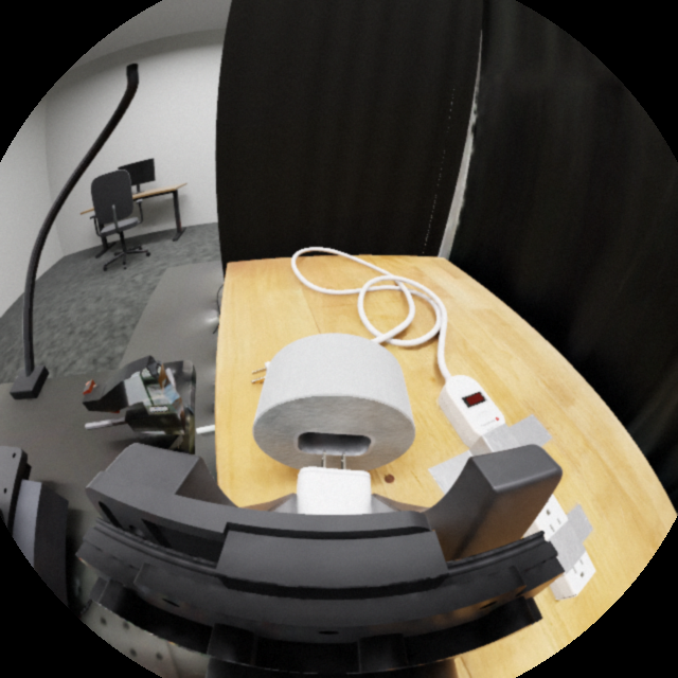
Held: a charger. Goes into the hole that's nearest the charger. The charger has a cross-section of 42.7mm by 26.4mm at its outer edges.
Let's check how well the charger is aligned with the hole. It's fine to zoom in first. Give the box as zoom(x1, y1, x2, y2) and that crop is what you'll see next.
zoom(280, 390, 410, 520)
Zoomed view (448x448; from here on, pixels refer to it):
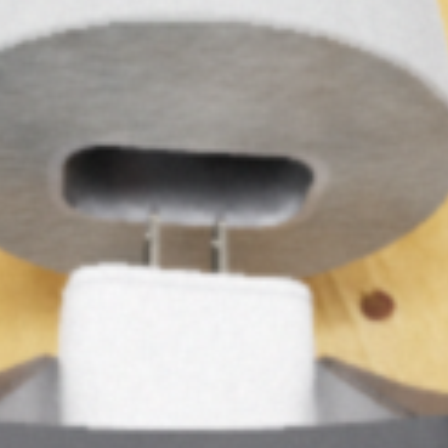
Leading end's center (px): (185, 218)
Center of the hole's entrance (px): (186, 190)
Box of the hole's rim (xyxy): [62, 145, 313, 227]
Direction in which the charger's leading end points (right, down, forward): [-0.01, -0.64, 0.76]
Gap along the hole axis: 2.1 mm
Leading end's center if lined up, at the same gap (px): (186, 200)
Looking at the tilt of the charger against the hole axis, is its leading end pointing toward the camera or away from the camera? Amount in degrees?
Toward, 1 deg
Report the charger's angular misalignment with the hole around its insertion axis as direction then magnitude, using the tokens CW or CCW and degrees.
CW 8
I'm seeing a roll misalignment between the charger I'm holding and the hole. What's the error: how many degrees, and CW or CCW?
8° CW
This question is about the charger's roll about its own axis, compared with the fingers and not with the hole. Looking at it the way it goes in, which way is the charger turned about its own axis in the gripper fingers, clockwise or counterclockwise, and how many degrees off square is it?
13° clockwise
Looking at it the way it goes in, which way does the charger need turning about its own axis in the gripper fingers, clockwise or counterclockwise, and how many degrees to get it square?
13° counterclockwise
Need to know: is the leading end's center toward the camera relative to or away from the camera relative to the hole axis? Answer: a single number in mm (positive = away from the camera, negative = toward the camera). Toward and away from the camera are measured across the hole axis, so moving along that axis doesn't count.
7.8
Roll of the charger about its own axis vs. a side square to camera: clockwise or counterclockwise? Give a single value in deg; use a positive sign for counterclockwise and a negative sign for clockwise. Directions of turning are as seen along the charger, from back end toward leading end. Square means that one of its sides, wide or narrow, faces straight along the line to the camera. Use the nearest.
-14
